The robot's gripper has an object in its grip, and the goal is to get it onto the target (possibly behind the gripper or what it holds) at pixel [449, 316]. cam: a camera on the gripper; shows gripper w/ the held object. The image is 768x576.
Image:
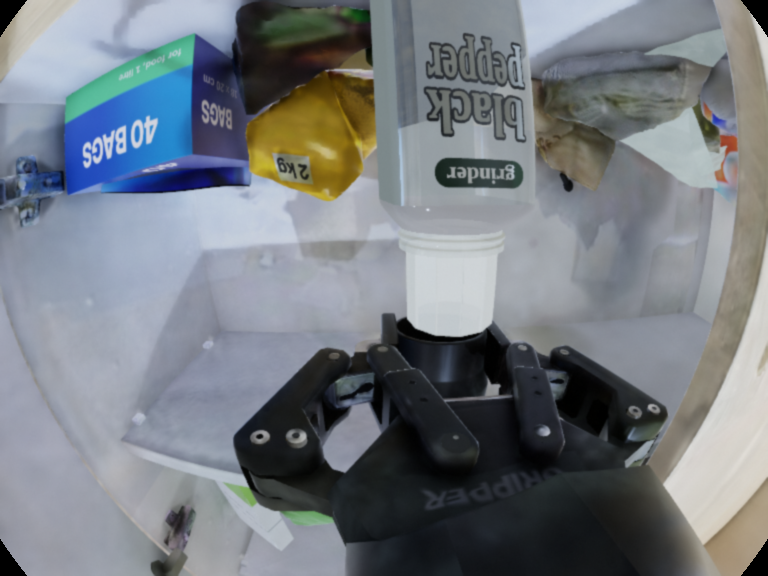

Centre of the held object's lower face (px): (439, 325)
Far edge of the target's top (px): (449, 300)
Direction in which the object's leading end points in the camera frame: [-0.01, -0.98, -0.21]
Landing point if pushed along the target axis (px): (440, 315)
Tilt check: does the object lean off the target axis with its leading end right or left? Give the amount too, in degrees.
0 degrees
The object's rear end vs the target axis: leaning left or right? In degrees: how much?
0 degrees
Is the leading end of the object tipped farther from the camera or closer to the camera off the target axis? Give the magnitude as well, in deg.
8 degrees farther
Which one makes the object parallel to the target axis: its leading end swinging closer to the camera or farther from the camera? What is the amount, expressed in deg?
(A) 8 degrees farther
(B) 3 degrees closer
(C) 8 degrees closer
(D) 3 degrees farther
C
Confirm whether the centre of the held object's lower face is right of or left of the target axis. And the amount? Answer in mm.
5 mm left
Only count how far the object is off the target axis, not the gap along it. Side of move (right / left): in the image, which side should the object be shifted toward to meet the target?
Right
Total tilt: 8 degrees
